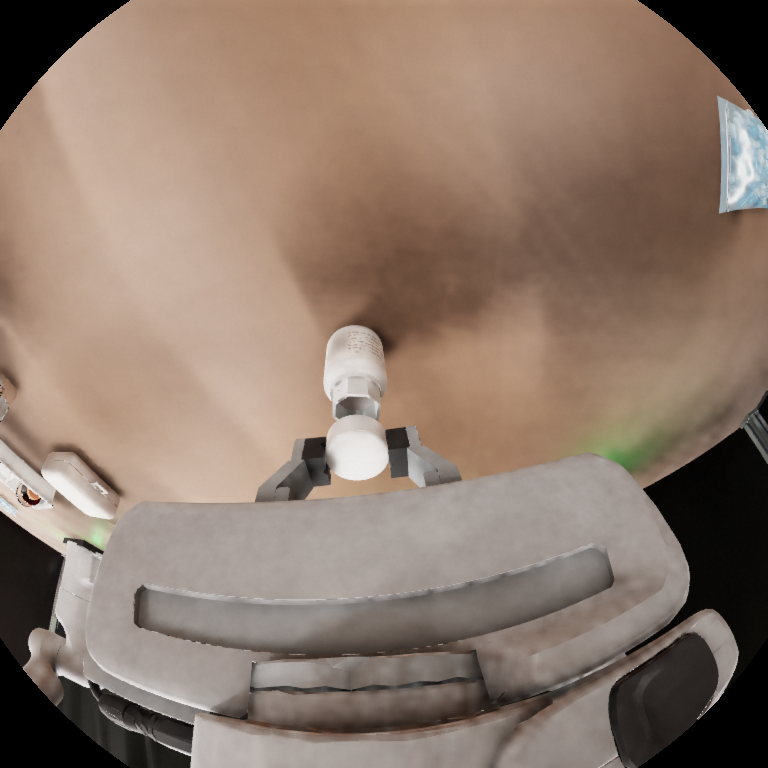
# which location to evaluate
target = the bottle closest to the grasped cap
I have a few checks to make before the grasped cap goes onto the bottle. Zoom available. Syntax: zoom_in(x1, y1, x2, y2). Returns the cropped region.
zoom_in(310, 350, 450, 490)
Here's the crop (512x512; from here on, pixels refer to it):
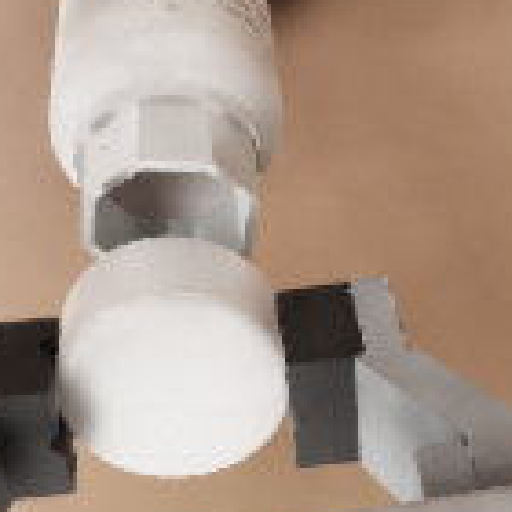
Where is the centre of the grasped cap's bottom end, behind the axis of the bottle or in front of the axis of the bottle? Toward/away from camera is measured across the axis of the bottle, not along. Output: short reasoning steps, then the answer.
Leading end at (171,328), bottle at (169,225)
Gap along the axis ≈ 6.5 mm
Pushed straight on, it lands at (170,291)
Its miss has a component of 66.1 px away from the viewer
Scale that way ≈ 4.96 px/mm
Offset = 66.1 / 4.96 = 13.3 mm
Answer: behind
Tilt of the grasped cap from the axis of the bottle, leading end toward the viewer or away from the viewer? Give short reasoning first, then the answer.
If it were straight, the grasped cap would be seen about 52° from end-on
It's seen about 36° from end-on
Its rear end leans 52 - 36 = 16° toward the viewer, so its leading end points away from the viewer
Answer: away
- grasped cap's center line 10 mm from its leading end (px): (172,374)
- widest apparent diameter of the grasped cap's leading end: 219 px
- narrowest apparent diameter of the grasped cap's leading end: 176 px
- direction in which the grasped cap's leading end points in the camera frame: [-0.08, -0.44, 0.90]
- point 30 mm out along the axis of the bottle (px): (176,417)
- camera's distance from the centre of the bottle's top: 15.1 cm
